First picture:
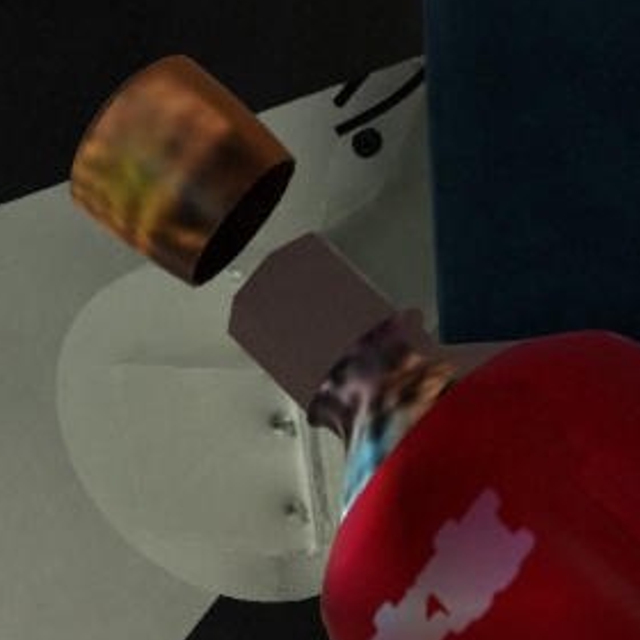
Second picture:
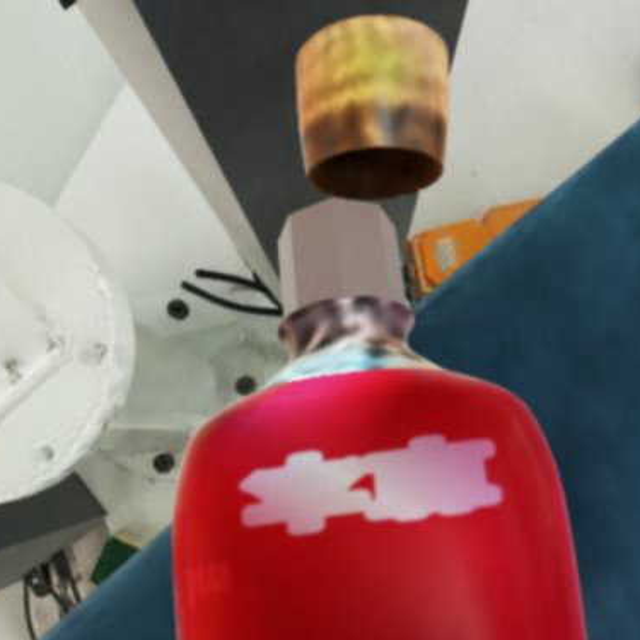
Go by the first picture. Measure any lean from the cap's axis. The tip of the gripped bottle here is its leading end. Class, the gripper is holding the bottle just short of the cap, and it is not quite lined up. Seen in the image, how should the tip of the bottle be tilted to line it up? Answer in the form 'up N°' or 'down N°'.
down 4°

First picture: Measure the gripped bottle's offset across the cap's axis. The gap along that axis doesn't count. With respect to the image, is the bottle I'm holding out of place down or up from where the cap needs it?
down

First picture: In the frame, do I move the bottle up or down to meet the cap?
up

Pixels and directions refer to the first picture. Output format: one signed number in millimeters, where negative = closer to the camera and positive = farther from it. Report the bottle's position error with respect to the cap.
8.9

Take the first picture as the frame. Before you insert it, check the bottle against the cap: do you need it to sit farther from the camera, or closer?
Closer

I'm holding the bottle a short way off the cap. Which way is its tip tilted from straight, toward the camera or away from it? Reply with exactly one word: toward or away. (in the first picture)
away
